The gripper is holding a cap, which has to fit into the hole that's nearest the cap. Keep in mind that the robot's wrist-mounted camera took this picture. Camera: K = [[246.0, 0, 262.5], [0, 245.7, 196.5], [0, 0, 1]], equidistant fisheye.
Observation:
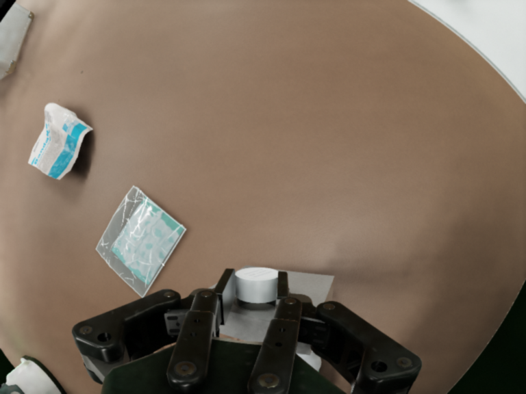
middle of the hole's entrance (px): (257, 300)
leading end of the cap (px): (258, 294)
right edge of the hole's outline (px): (278, 300)
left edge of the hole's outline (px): (236, 300)
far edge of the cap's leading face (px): (258, 287)
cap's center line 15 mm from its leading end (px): (258, 273)
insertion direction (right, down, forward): [0.00, 1.00, 0.05]
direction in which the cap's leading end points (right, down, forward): [0.00, 1.00, -0.03]
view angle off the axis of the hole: 63.0 deg
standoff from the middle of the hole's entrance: 9 mm
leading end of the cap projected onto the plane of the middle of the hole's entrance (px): (258, 306)
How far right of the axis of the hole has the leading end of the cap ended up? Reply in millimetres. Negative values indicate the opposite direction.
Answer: 0
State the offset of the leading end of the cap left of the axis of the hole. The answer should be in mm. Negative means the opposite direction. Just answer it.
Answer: 0
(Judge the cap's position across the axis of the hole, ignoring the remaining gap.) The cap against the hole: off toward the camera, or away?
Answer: toward the camera
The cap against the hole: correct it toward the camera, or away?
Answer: away
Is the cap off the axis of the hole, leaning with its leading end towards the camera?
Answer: yes
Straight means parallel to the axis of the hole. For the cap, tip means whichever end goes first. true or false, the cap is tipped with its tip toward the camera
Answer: true
